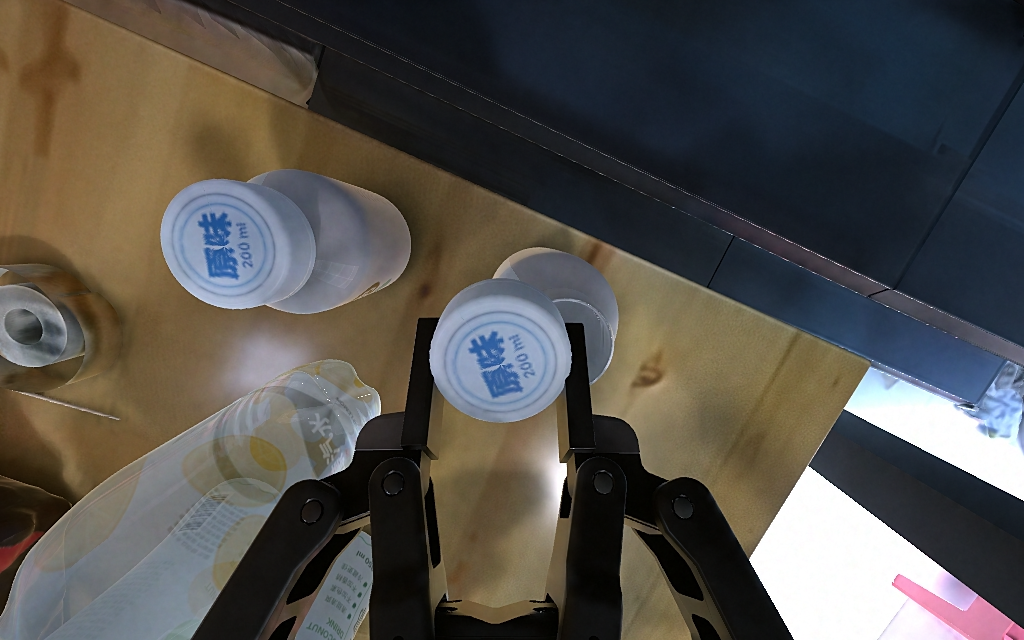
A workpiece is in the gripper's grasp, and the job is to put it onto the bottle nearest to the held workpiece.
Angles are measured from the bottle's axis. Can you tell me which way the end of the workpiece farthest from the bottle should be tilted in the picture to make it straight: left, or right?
Right

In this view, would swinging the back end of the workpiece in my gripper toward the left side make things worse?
Yes

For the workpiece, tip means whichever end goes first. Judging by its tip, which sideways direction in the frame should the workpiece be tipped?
Left

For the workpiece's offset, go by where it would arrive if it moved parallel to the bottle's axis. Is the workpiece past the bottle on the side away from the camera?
No

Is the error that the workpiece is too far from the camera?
No

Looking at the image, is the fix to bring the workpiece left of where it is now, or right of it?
The fix is to bring it right.

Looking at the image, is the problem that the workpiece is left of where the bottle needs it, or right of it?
It's left of it.

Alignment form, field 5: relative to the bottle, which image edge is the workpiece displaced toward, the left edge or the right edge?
Left edge

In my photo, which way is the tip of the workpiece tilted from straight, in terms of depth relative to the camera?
Toward the camera

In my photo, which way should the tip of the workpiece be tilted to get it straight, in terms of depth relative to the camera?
Away from the camera
